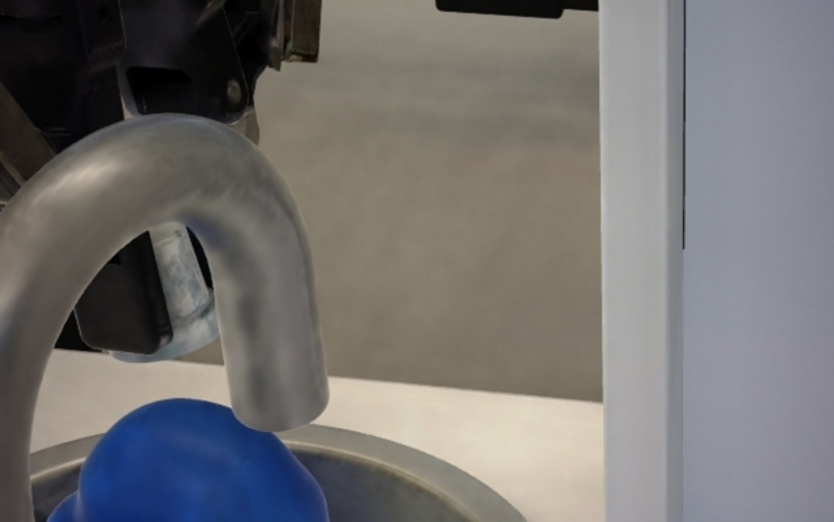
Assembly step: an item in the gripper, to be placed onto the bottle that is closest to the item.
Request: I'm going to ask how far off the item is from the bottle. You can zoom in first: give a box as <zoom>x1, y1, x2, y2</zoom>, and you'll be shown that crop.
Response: <zoom>40, 250, 270, 480</zoom>
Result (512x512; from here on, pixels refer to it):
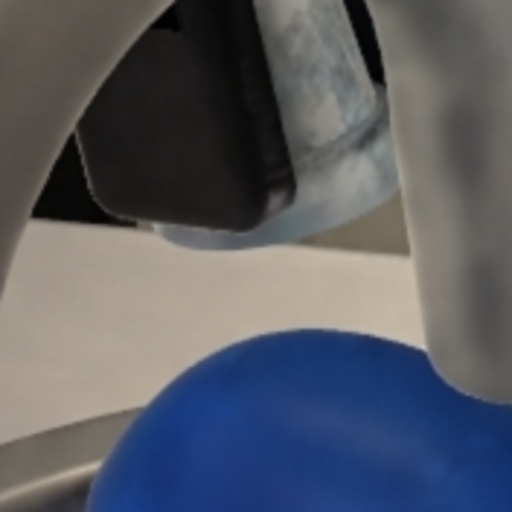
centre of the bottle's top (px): (313, 362)
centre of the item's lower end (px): (283, 196)
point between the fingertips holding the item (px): (296, 149)
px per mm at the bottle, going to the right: 10.4
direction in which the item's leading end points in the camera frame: [0.21, 0.91, 0.35]
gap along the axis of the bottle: 17.3 mm
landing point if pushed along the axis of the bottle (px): (296, 350)
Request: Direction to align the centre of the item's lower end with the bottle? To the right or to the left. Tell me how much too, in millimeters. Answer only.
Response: 1.5 mm right
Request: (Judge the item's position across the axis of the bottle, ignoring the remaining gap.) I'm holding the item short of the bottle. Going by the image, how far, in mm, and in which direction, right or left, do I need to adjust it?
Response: 1.5 mm, right
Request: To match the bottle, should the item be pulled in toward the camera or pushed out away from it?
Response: Pulled in
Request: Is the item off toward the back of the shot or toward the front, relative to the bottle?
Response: Toward the back
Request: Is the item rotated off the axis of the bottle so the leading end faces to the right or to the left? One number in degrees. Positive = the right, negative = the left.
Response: 9
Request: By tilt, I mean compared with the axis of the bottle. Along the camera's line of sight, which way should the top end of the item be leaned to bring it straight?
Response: Toward the camera
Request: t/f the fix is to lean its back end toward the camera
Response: true
